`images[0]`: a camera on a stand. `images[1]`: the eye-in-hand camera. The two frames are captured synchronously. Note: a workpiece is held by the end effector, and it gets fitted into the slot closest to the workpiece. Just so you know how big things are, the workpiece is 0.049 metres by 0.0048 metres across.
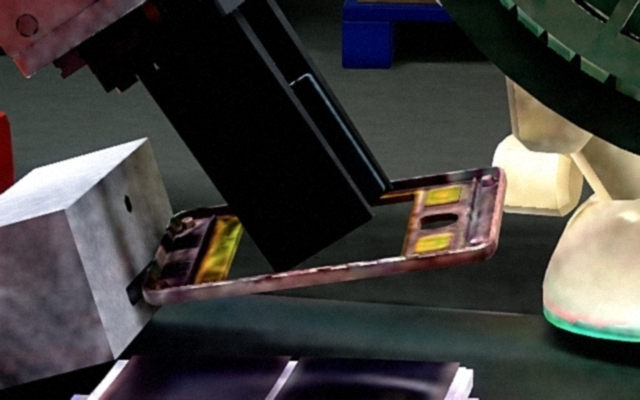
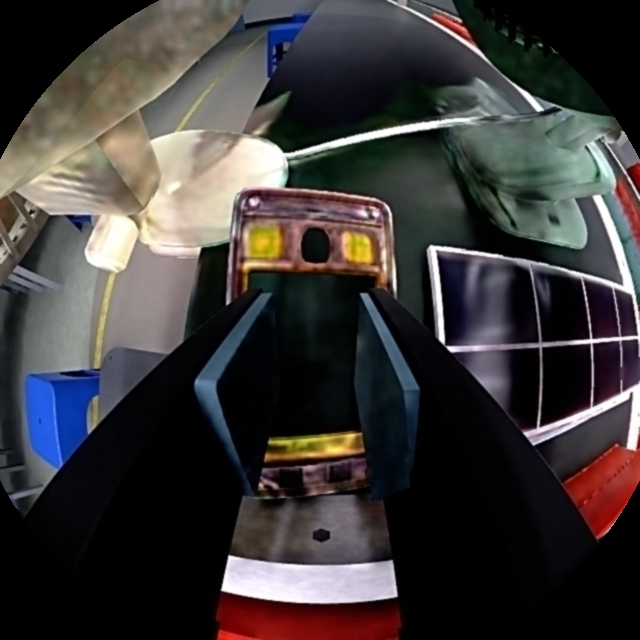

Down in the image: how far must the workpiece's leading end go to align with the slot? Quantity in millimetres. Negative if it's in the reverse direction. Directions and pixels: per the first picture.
+3.4
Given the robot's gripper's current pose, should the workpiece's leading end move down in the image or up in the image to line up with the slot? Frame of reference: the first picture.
down
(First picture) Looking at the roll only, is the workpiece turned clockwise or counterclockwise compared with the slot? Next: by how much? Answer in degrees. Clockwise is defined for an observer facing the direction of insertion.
counterclockwise, 13 deg
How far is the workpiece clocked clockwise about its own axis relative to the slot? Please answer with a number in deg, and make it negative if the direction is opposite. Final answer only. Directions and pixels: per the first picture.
-13
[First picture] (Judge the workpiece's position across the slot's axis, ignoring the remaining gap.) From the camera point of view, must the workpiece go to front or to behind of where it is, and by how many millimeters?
To front, 1.2 mm
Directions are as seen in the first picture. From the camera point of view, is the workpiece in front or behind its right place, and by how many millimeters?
Behind, 1.2 mm
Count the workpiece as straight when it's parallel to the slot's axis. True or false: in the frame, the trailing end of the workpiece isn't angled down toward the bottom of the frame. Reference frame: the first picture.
False
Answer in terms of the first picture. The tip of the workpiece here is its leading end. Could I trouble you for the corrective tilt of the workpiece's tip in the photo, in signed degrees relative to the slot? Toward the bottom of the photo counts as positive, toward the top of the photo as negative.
+7°
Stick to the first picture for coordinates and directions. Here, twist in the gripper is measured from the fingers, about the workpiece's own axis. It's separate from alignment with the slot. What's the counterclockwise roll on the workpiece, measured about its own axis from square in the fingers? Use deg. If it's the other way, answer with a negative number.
+13
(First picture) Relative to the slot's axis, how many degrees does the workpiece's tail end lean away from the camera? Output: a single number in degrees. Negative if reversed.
+1
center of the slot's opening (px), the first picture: (151, 273)
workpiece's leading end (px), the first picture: (157, 259)
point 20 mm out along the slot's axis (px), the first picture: (219, 255)
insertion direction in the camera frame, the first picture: [-0.94, 0.25, 0.23]
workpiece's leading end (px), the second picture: (316, 491)
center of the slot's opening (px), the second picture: (322, 490)
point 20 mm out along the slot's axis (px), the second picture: (321, 446)
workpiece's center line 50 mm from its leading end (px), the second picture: (315, 343)
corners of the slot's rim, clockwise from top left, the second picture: (253, 481), (391, 480), (394, 490), (250, 491)
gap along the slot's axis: 2.6 mm
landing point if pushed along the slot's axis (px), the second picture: (316, 496)
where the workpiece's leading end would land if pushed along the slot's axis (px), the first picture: (149, 261)
